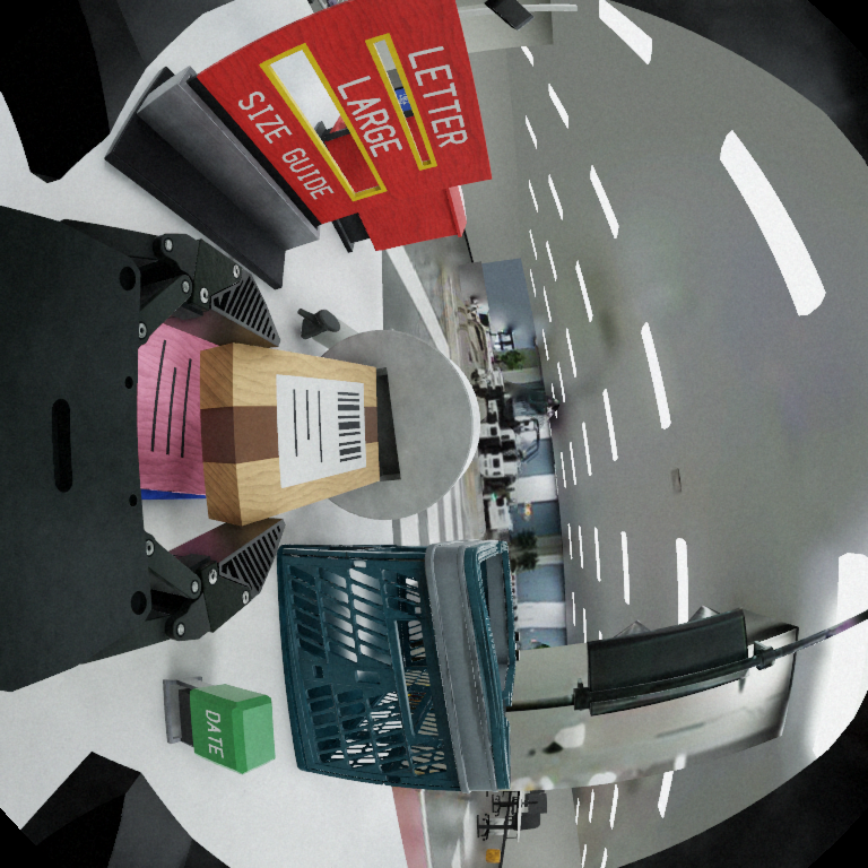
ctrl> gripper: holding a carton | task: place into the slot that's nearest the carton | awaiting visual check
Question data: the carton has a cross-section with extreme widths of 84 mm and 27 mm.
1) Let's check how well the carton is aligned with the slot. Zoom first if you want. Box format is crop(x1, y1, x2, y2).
crop(100, 230, 420, 550)
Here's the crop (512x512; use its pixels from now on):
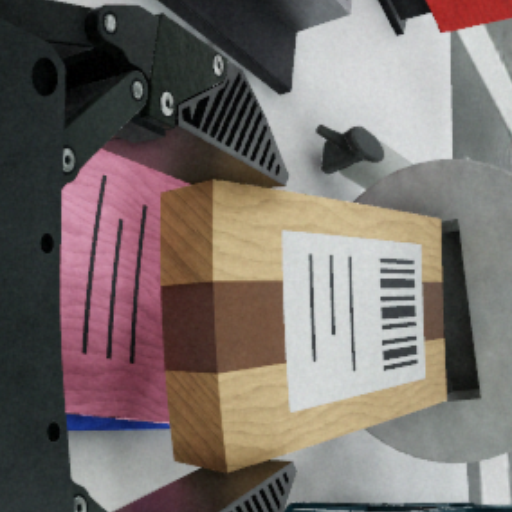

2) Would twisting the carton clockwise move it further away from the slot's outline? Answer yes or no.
Yes

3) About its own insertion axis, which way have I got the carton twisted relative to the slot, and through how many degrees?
Clockwise, through 5.8 degrees.

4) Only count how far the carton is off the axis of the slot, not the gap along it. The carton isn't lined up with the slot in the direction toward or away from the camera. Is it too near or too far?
Too far

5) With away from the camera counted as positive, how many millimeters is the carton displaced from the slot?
9.7 mm

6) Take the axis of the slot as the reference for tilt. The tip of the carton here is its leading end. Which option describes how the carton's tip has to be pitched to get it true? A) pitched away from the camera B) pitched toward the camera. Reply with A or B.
A
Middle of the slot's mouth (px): (441,312)
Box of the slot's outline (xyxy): [404, 218, 481, 403]
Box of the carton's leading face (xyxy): [392, 218, 447, 400]
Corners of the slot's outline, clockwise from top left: (404,228), (458,218), (481,398), (426,403)
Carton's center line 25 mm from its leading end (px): (388,312)
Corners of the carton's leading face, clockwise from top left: (392,223), (441,218), (447,400), (398,398)
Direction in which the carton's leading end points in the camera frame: [0.36, -0.06, 0.93]
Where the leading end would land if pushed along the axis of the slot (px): (422,310)
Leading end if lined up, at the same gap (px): (438,312)
